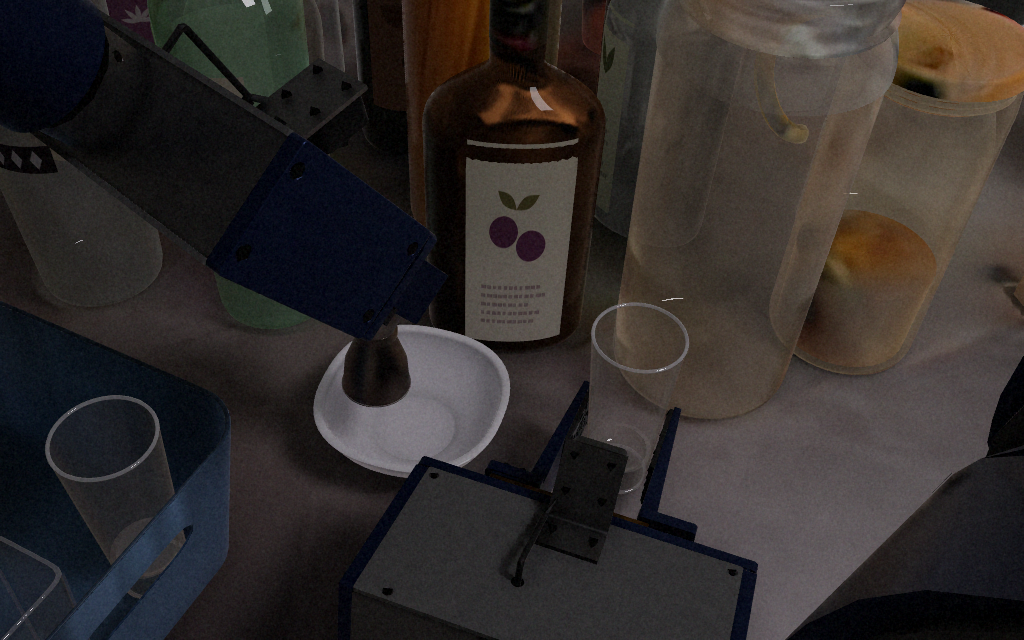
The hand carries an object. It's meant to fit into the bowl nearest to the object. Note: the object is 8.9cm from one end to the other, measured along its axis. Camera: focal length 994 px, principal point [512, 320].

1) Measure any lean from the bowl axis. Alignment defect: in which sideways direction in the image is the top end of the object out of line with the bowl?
Right
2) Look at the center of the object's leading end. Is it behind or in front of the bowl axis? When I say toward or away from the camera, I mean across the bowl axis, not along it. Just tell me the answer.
In front
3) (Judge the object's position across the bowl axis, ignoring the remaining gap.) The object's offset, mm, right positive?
-18.5 mm
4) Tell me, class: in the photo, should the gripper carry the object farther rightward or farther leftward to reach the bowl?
It should carry it farther rightward.
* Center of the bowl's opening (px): [413, 392]
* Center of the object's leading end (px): [376, 382]
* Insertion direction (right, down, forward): [-0.04, 0.71, 0.70]
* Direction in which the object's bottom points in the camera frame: [-0.08, 0.72, 0.69]
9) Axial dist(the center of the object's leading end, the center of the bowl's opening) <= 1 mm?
No
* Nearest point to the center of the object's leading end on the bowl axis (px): [411, 361]
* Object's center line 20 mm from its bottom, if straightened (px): [374, 355]
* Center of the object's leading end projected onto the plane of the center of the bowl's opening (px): [379, 412]
